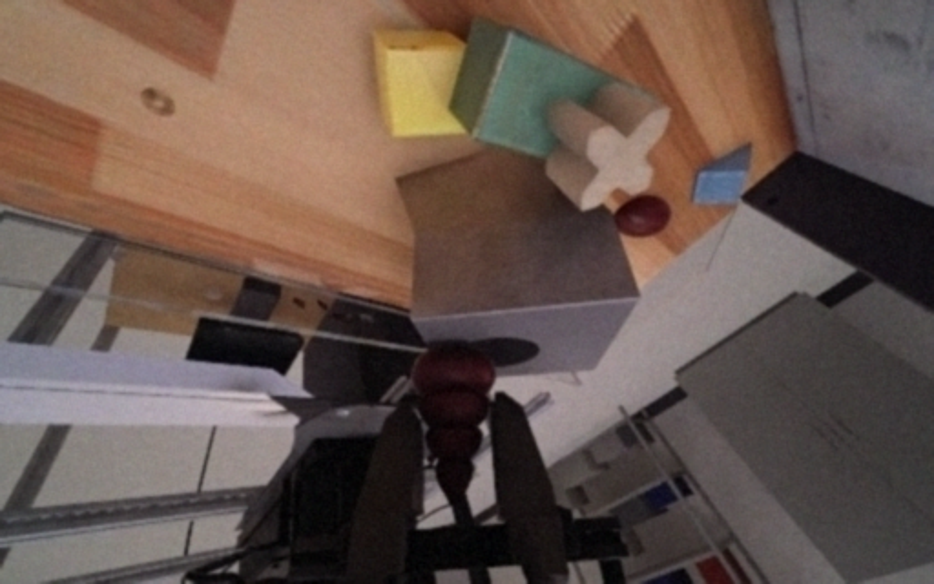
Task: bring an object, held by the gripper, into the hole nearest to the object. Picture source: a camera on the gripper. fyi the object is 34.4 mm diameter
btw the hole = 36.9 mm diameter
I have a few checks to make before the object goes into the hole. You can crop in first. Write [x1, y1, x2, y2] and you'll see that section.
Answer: [300, 250, 600, 550]
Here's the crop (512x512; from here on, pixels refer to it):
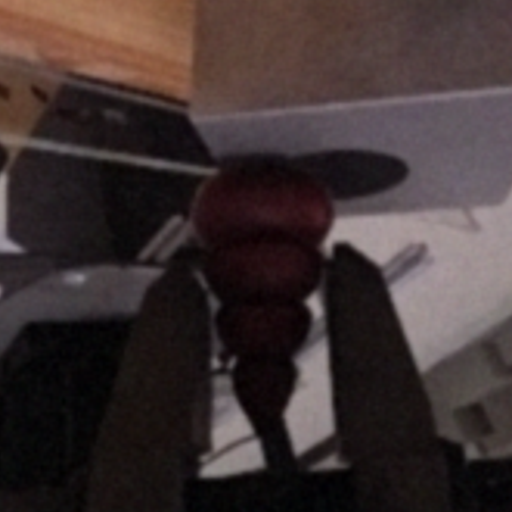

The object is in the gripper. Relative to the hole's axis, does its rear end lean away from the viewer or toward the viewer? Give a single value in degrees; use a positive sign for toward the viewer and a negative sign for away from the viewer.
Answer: 8

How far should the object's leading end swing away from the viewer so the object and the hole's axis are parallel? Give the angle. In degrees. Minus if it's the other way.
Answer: -8

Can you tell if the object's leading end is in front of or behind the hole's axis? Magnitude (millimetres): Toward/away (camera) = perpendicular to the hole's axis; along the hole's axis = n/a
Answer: Unclear from this view: probably between 10.0 mm in front and 0.0 mm. A closer look or another angle would help.
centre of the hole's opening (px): [336, 177]
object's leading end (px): [262, 187]
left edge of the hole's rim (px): [263, 181]
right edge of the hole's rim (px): [408, 174]
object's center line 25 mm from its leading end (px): [263, 291]
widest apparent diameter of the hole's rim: 146 px
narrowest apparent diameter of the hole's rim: 50 px
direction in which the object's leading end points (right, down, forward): [-0.03, -0.78, 0.62]
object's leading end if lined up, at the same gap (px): [337, 188]
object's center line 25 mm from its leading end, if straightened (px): [264, 295]
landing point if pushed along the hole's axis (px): [262, 177]
